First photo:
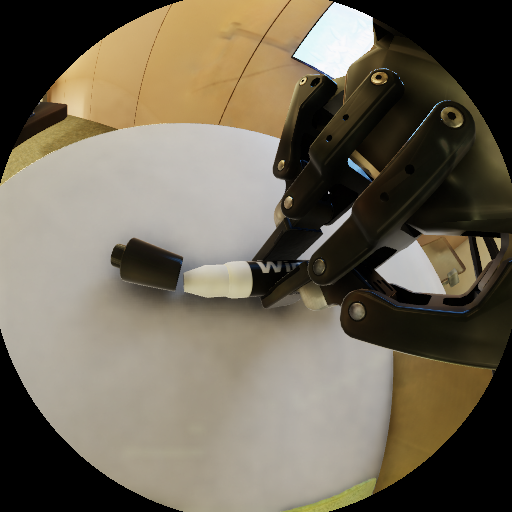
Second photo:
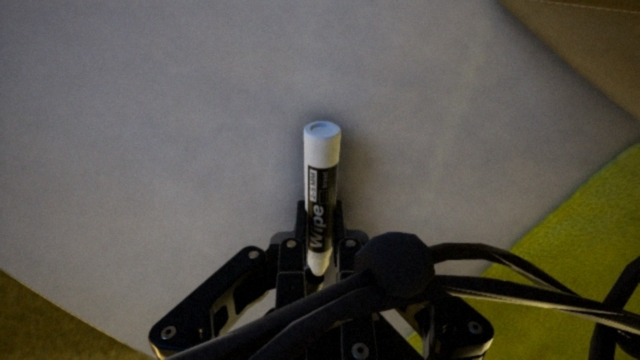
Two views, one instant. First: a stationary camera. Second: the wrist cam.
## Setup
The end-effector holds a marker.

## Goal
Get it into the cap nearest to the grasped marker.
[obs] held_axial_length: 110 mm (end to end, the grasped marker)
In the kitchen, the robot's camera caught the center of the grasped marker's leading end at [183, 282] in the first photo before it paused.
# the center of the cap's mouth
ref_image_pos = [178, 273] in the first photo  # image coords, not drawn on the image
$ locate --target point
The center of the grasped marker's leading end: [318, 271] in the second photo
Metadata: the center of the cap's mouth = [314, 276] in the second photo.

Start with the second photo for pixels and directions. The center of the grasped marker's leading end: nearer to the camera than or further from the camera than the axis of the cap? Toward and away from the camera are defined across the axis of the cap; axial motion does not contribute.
Further

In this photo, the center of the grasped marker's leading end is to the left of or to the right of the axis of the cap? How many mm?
Right, 1.3 mm

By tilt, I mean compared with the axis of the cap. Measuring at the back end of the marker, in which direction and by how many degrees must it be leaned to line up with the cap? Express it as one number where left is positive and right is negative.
-13°

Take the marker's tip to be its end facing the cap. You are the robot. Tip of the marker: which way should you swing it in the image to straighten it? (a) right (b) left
b

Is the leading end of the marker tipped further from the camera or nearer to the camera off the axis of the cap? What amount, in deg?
Further, 10°

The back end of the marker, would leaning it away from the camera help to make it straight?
Yes
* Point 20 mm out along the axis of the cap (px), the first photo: [222, 285]
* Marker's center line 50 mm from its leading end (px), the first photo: [282, 276]
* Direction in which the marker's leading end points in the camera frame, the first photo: [-0.90, 0.00, -0.43]
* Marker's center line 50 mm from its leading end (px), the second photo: [319, 217]
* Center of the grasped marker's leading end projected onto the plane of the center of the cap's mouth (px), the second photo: [316, 274]
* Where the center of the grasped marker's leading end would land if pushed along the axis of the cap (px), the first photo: [176, 280]

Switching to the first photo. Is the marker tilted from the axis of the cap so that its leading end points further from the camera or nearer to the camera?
Nearer
